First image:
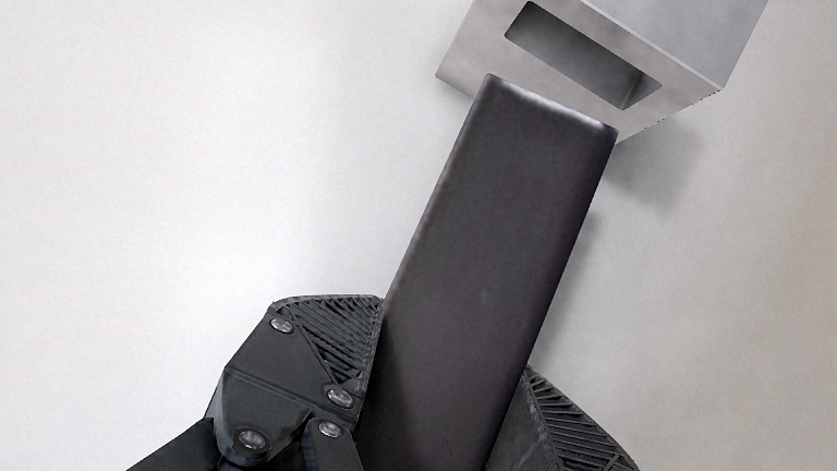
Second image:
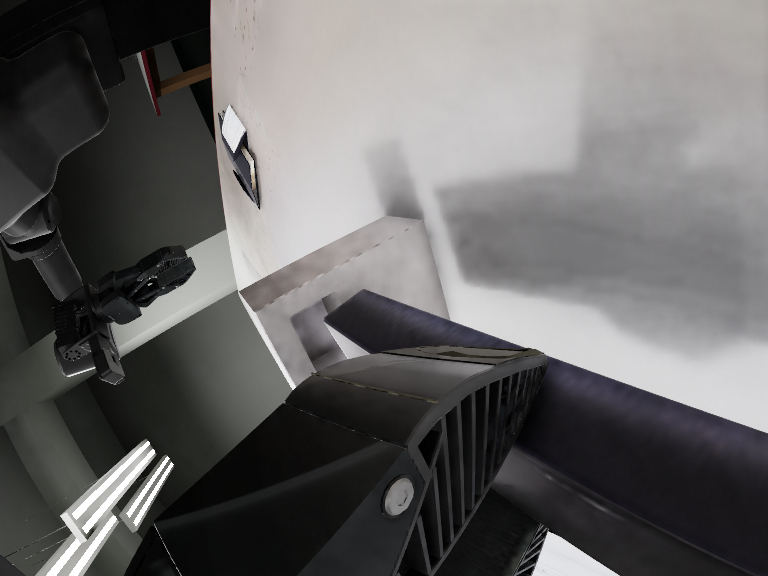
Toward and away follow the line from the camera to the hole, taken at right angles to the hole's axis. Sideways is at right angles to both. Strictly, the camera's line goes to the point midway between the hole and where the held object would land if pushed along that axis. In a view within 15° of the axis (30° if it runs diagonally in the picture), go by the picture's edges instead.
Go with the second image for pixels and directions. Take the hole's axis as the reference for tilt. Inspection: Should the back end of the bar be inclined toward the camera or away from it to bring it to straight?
The back end should be inclined 6° away from the camera.
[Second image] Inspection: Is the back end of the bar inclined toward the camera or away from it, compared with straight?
The back end is inclined 6° toward the camera.
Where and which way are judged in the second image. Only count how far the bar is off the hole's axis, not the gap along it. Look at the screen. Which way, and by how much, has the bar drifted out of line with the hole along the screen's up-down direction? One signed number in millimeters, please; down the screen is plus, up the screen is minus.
-10.4 mm
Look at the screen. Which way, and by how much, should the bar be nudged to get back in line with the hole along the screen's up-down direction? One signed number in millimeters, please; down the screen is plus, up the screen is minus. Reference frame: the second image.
+10.4 mm
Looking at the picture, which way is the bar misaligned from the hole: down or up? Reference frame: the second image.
Up
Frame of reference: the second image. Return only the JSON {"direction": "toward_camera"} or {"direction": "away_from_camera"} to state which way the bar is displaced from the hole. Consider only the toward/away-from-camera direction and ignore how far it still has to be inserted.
{"direction": "away_from_camera"}
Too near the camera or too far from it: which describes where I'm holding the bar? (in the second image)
Too far from it.
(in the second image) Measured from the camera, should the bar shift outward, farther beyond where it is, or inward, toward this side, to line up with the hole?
Inward
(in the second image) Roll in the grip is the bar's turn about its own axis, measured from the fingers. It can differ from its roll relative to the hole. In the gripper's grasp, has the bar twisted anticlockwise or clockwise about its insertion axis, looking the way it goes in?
Anticlockwise
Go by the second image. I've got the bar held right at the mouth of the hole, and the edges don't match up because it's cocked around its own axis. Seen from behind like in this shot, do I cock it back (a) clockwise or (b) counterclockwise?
a
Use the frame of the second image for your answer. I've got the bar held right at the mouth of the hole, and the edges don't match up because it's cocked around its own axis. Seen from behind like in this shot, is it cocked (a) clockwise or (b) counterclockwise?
b
